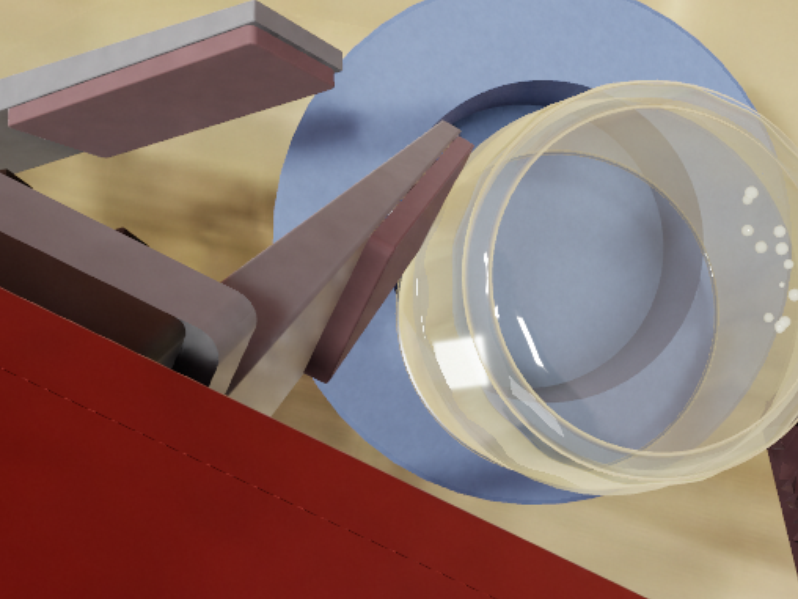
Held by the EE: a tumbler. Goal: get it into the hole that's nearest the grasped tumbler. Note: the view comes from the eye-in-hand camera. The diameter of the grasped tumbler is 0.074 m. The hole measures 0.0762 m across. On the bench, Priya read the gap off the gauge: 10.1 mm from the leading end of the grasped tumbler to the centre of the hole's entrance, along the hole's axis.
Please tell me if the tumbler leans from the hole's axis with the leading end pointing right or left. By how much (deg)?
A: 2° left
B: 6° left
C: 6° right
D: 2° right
D
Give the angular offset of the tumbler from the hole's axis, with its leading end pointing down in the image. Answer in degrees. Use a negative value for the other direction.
+5
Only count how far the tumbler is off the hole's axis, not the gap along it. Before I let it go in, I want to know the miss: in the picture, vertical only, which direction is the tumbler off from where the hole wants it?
Down
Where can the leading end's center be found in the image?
(563, 311)
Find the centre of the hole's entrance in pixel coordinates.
(552, 241)
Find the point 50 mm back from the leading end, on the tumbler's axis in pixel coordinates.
(612, 294)
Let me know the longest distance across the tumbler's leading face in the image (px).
327 px
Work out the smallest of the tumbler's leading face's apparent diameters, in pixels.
320 px
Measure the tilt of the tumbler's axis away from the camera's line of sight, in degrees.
10°
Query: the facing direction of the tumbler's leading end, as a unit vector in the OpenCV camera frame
[-0.23, 0.08, 0.97]
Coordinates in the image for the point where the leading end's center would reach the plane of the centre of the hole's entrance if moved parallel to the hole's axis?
(554, 309)
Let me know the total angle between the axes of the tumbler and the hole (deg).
5°
